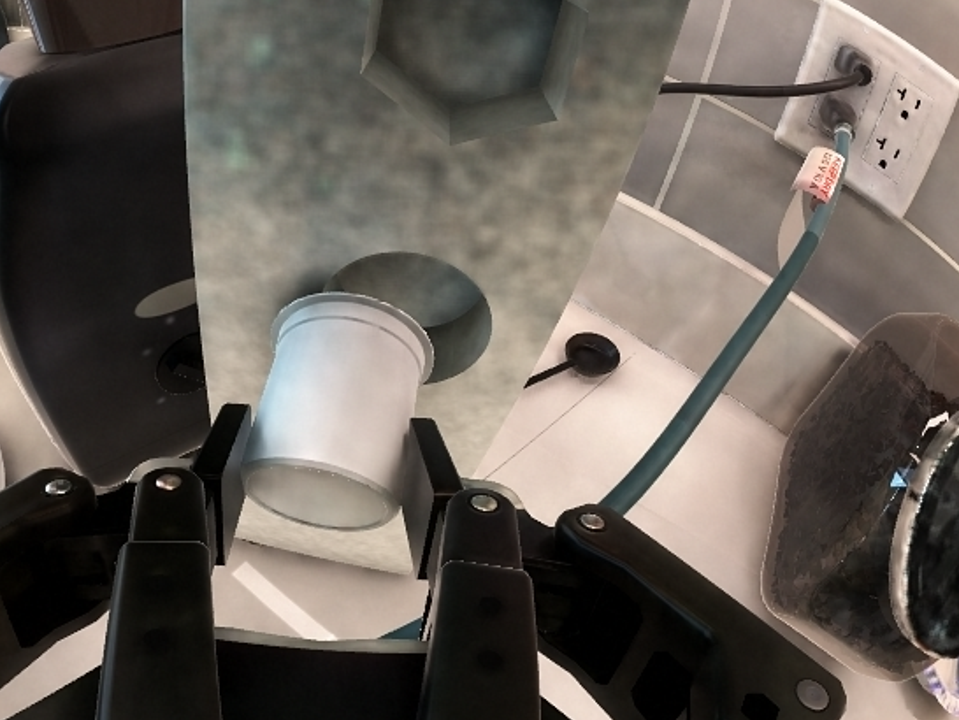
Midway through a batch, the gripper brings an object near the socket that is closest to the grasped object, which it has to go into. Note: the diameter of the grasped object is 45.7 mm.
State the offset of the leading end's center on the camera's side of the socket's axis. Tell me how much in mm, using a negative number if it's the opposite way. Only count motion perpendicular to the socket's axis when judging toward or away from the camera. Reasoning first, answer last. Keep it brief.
Leading end at [351, 349], socket at [403, 325]
Gap along the axis ≈ 1.7 mm
Pushed straight in, it lands at [352, 345]
Its miss has a component of 29.2 px away from the camera
Scale that way ≈ 2.69 px/mm
Offset = 29.2 / 2.69 = 10.9 mm
So: -10.9

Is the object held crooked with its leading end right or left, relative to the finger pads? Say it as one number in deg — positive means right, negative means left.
9

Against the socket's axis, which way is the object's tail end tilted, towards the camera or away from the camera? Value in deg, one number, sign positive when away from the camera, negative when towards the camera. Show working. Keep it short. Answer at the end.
If it were straight, the object would be seen about 45° from end-on
It's seen about 51° from end-on
Its tail end leans 51 - 45 = 6° away from the camera, so its leading end points towards the camera
So: 6
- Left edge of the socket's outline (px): [317, 309]
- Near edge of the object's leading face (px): [359, 291]
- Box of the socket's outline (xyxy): [317, 251, 492, 385]
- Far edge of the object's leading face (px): [345, 395]
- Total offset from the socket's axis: 16.6 mm
